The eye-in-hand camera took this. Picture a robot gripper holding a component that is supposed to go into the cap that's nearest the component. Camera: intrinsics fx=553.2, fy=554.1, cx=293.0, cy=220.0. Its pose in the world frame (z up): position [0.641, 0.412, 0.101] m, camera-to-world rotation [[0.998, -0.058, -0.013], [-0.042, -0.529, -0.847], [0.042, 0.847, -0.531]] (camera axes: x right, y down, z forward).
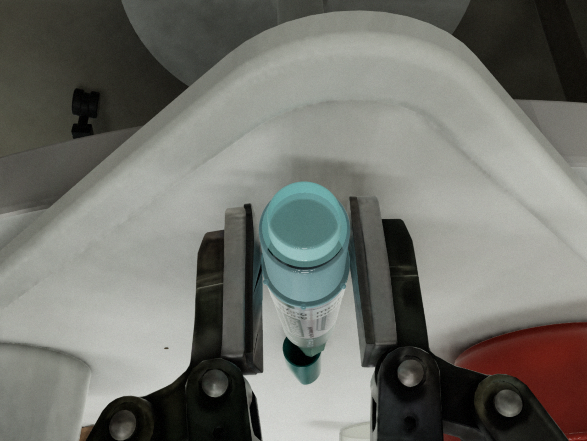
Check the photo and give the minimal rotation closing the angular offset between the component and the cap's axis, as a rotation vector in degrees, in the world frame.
[-9, 0, 0]
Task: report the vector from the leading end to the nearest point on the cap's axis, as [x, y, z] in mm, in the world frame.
[-3.5, 0.0, -3.1]
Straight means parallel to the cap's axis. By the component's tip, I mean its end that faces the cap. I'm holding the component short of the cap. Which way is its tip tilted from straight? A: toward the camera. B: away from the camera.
B
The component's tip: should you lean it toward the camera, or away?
toward
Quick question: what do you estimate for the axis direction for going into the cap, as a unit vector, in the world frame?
[0.00, -1.00, 0.00]
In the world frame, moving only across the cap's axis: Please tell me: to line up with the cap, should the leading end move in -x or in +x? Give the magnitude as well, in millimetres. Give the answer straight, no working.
3.5 mm -x
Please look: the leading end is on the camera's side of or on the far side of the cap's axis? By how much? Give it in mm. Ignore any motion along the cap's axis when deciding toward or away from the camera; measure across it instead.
3.1 mm to the camera's side
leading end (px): [309, 338]
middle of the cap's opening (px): [302, 347]
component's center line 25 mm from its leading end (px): [308, 325]
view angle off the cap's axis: 19.0 degrees
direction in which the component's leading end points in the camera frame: [0.04, 0.39, 0.92]
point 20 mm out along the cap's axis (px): [300, 331]
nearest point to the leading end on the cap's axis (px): [300, 331]
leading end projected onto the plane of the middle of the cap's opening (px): [310, 353]
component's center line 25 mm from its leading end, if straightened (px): [308, 315]
